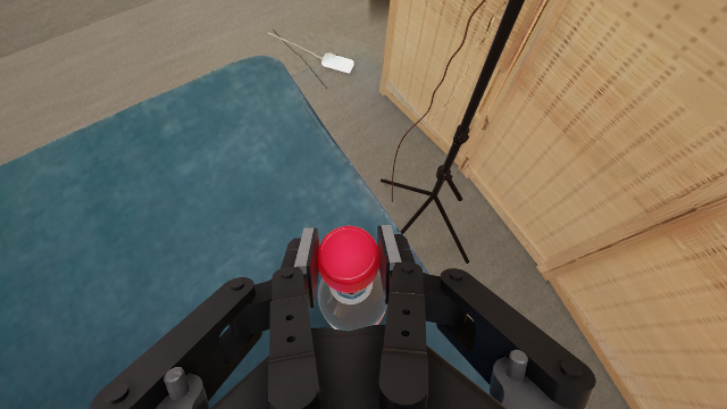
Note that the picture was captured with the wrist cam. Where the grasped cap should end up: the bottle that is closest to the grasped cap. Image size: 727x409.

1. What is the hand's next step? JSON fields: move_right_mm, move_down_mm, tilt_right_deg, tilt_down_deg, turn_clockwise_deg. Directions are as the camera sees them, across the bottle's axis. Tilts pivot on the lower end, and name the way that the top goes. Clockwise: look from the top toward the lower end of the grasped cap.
{"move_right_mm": -1.4, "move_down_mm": -3.5, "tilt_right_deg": -1, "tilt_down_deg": 2, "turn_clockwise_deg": 0}
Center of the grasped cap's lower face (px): (348, 262)
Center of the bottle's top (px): (350, 276)
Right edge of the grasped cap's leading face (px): (379, 262)
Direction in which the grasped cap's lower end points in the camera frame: [-0.02, 0.42, 0.91]
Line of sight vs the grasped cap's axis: 15°
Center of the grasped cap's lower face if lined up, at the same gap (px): (346, 256)
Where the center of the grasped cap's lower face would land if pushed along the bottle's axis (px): (352, 282)
